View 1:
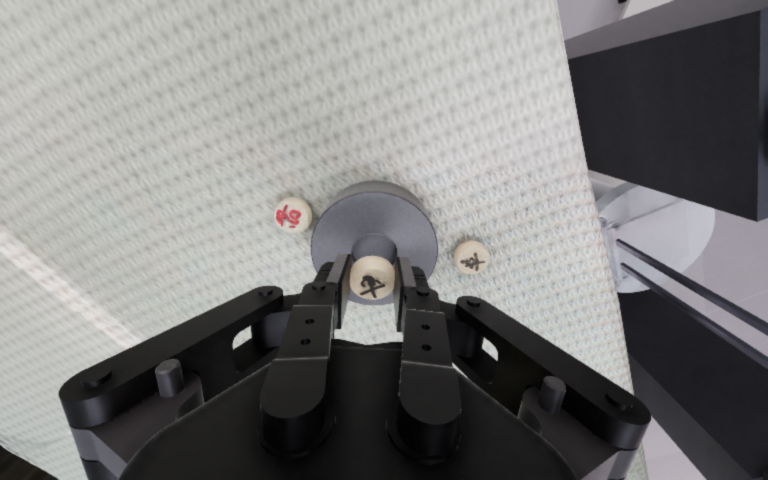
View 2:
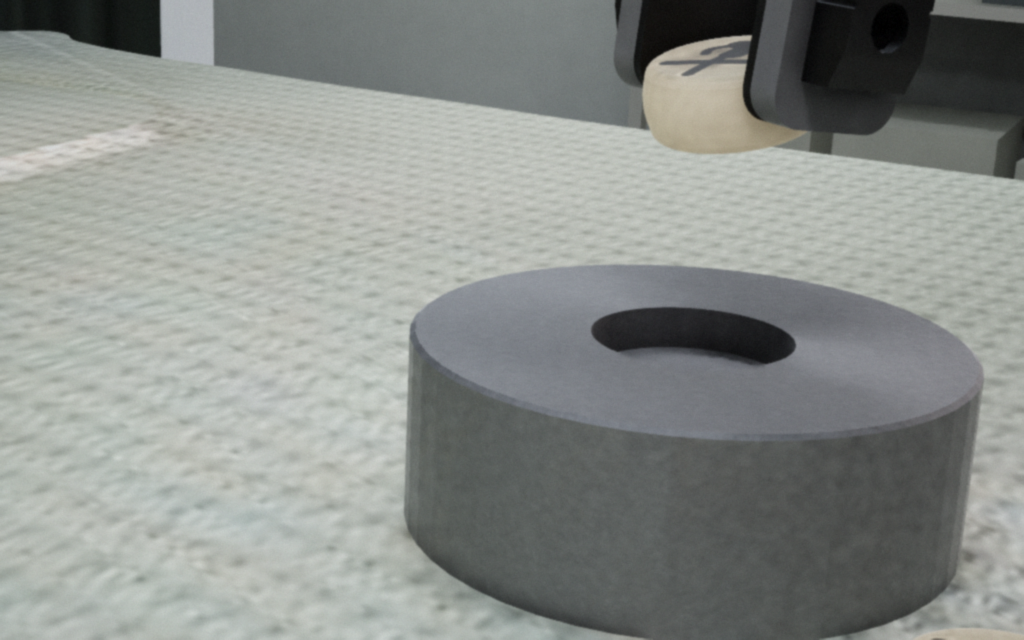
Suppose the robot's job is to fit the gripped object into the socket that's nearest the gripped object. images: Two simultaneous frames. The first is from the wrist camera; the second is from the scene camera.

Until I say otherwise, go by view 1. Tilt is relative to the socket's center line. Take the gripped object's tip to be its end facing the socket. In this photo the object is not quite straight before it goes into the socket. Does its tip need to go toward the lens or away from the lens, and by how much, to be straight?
Away from the lens, 12°
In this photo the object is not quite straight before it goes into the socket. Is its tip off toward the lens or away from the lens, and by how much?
Toward the lens, 12°
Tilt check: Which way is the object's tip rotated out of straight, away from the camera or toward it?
The tip is rotated 12° toward the camera.
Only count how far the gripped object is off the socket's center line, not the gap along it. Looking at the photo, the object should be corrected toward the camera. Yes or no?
No
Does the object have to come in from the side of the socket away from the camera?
No
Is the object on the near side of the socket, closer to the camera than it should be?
Yes
